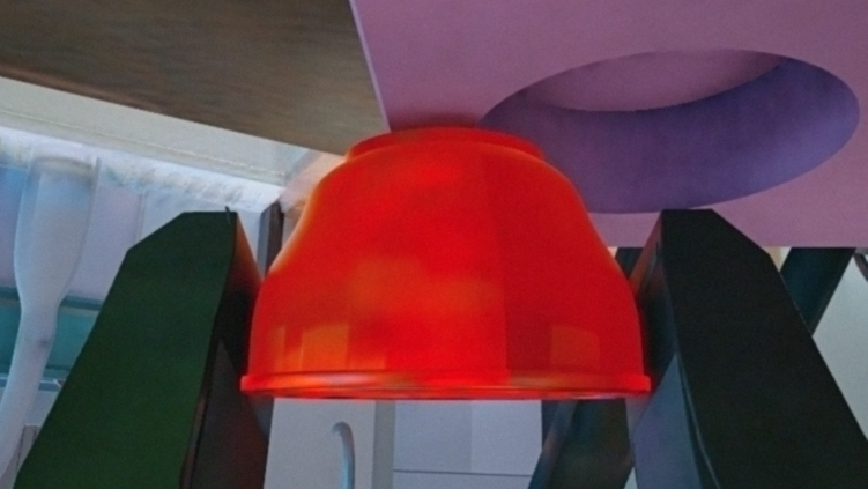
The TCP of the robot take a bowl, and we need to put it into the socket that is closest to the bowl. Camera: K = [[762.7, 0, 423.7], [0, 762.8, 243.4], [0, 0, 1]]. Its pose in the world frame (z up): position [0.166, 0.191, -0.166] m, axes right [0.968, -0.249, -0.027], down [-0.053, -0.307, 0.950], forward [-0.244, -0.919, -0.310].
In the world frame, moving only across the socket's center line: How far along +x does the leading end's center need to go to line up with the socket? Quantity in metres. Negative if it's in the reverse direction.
0.0251
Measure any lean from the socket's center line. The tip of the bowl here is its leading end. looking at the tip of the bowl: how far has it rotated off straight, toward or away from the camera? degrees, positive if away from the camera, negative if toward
-6°
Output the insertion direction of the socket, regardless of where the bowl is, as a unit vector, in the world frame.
[0.00, 0.00, -1.00]
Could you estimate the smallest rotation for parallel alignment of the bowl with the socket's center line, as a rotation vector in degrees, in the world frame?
[-6, 0, 0]
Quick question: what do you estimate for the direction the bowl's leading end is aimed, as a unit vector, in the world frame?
[0.00, 0.10, -1.00]
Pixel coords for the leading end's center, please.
(443, 163)
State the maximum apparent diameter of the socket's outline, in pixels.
393
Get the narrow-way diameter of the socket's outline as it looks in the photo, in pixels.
160
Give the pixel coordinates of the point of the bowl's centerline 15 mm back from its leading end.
(443, 281)
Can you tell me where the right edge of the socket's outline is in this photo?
(848, 141)
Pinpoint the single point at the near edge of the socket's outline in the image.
(678, 49)
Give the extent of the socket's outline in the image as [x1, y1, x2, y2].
[467, 48, 858, 213]
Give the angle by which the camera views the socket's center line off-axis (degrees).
66
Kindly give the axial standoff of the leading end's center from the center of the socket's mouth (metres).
0.0014
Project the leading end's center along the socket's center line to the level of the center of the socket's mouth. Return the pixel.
(443, 153)
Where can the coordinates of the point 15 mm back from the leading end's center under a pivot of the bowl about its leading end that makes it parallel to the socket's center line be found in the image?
(441, 279)
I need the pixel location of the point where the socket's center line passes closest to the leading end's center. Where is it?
(651, 160)
